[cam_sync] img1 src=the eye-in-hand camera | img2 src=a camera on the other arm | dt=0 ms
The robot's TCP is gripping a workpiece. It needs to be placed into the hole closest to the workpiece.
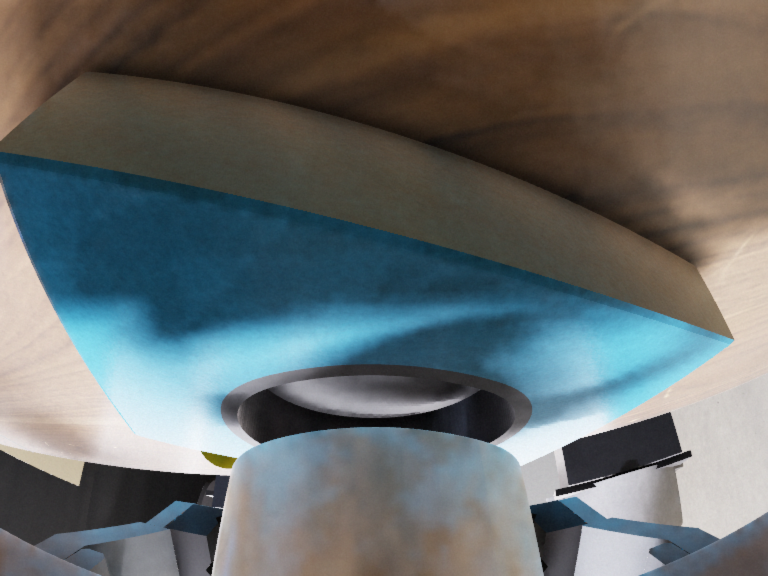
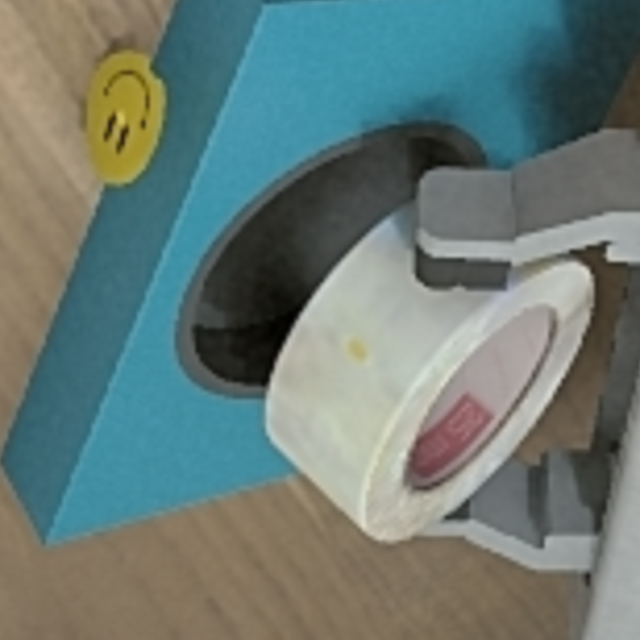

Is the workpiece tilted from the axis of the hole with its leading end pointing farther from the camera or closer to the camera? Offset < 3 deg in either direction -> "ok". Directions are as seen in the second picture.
closer
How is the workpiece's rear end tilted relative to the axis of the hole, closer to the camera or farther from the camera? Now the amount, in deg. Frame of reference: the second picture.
6 deg farther
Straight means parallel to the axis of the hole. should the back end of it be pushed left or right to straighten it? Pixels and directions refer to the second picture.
left
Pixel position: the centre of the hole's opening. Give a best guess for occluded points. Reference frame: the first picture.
[375, 436]
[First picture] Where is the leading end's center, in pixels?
[375, 498]
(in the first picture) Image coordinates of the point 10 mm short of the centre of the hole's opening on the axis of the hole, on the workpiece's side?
[375, 474]
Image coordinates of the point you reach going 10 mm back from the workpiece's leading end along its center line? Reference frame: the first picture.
[376, 538]
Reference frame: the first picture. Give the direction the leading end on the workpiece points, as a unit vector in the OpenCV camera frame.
[-0.03, -0.61, 0.79]
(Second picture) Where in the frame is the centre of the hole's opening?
[338, 264]
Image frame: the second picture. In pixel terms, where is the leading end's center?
[383, 316]
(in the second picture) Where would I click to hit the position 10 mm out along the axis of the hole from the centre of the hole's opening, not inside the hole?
[362, 297]
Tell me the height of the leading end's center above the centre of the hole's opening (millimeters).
16.3
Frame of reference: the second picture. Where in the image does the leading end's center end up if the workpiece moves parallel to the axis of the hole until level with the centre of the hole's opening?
[343, 262]
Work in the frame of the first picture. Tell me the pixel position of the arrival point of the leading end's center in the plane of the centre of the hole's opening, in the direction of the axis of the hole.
[375, 434]
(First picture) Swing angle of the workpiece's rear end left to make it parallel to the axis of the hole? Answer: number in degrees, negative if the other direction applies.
1
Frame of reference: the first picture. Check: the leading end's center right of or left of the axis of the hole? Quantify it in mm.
0.1 mm left
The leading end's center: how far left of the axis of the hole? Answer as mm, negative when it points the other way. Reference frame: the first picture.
0.1
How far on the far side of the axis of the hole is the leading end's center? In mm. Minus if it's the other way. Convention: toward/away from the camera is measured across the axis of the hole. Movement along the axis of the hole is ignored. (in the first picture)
-1.1
